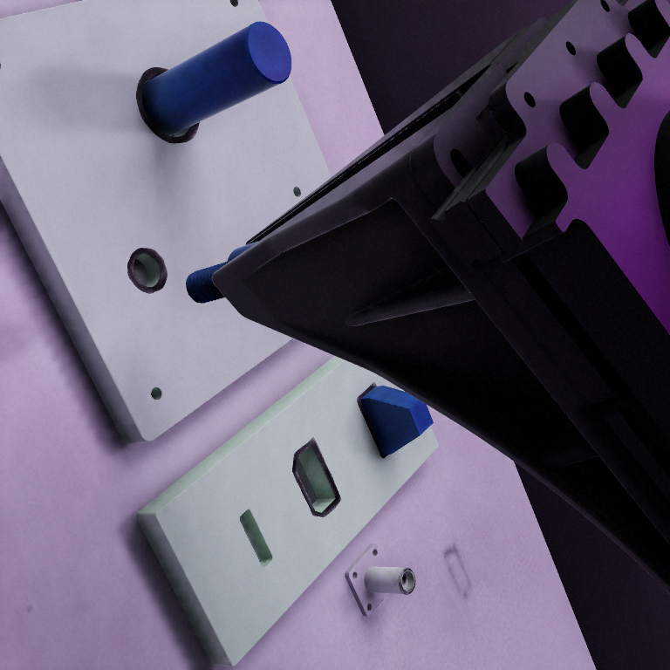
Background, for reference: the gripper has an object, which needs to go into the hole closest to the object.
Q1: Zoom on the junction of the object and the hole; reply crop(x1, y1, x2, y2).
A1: crop(60, 220, 220, 380)
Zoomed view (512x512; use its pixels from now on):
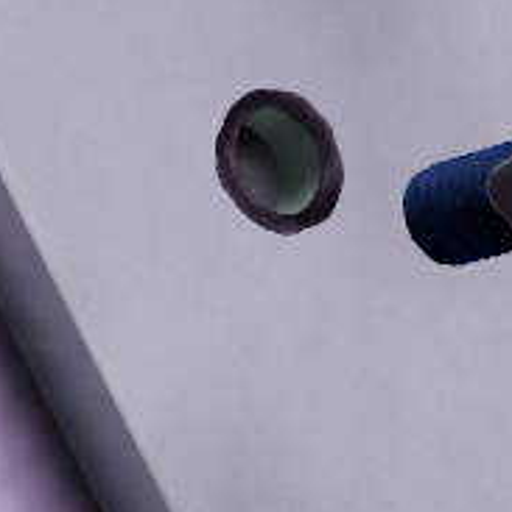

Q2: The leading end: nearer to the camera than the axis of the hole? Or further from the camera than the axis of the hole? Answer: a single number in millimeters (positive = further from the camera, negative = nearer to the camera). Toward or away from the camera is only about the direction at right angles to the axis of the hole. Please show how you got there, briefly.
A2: Leading end at (444, 215), hole at (280, 160)
Gap along the axis ≈ 24.5 mm
Pushed straight in, it lands at (254, 269)
Its miss has a component of 58.4 px nearer to the camera
Scale that way ≈ 9.74 px/mm
Offset = 58.4 / 9.74 = 6.0 mm
So: -6.0
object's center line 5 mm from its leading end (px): (487, 203)
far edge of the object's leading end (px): (482, 203)
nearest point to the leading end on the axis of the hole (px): (469, 100)
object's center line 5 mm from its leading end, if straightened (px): (486, 203)
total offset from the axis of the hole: 9.9 mm
